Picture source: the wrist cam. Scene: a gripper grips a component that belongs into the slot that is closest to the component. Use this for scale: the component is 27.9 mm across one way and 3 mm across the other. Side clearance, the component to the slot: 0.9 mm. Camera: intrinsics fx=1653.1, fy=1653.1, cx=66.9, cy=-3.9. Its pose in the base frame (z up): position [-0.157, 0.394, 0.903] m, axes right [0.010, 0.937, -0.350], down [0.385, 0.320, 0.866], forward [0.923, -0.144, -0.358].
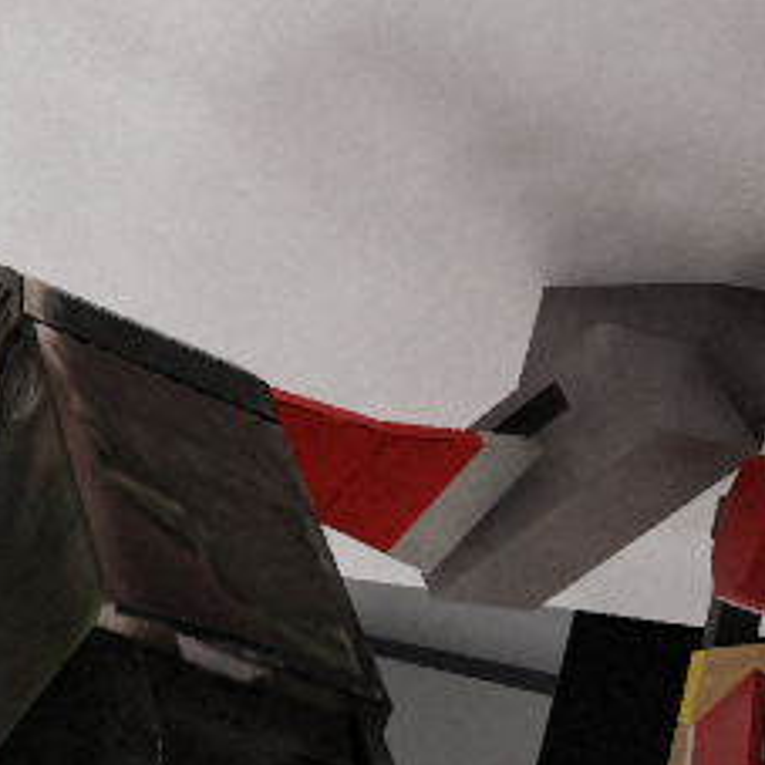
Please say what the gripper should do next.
Tilt the component's tail end 4 degrees down in the image, pivoting on its leading end. Roll it 11 degrees clockwise, as seen from its tail end. Shift the component 9 mm up in the image. Then guide it straight in.
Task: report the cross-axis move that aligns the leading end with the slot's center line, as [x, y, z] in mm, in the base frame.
[-1.6, -1.4, -9.0]
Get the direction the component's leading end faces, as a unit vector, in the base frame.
[0.64, 0.75, -0.17]
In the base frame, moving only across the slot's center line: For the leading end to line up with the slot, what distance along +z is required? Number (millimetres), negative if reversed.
-9
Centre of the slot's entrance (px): (493, 446)
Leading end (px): (480, 507)
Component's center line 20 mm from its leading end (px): (393, 483)
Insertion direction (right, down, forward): [0.77, 0.28, 0.57]
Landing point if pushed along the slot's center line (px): (484, 508)
